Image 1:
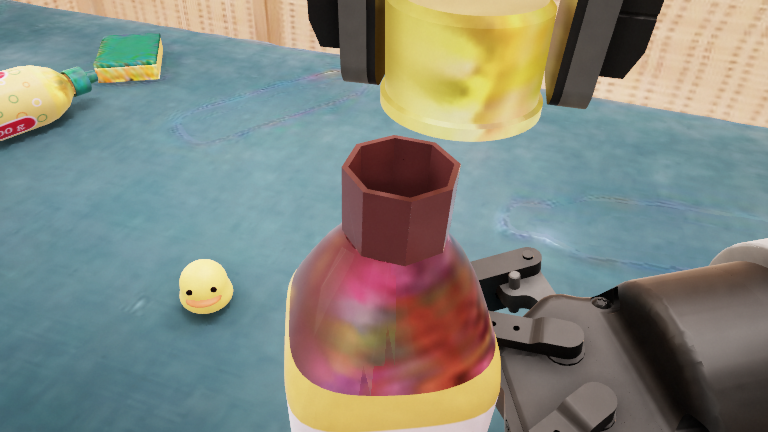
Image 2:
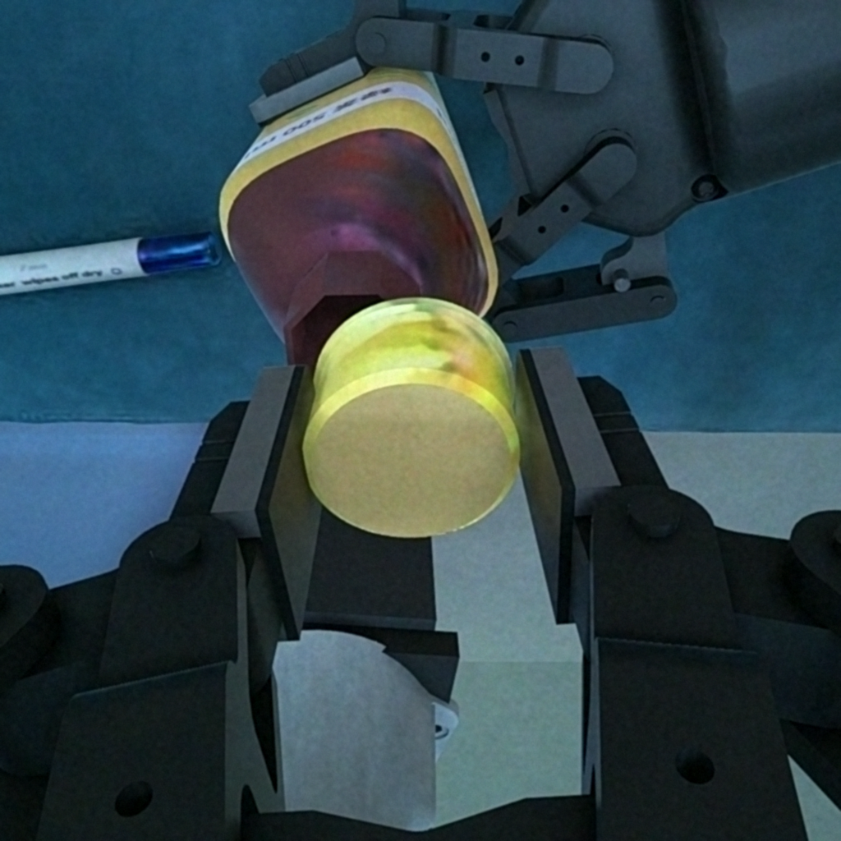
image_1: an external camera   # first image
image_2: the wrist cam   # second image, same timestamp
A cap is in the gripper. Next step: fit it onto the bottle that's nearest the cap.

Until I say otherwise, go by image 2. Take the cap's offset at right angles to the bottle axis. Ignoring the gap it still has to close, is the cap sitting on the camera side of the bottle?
Yes
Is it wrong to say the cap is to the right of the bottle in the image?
No
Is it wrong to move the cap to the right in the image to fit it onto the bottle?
Yes
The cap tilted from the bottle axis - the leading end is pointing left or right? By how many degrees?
Right, 1.0 deg
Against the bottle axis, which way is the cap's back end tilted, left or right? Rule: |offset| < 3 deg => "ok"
ok
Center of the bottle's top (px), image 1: (402, 165)
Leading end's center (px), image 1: (459, 103)
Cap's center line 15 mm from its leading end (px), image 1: (468, 32)
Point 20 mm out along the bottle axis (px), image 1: (408, 83)
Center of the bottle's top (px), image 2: (355, 352)
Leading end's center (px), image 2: (414, 385)
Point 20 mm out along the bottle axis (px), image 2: (349, 407)
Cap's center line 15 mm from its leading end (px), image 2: (414, 436)
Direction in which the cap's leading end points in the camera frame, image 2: [-0.01, -0.55, 0.84]
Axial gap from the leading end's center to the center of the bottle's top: 17 mm
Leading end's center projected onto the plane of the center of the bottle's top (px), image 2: (412, 342)
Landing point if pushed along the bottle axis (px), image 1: (449, 169)
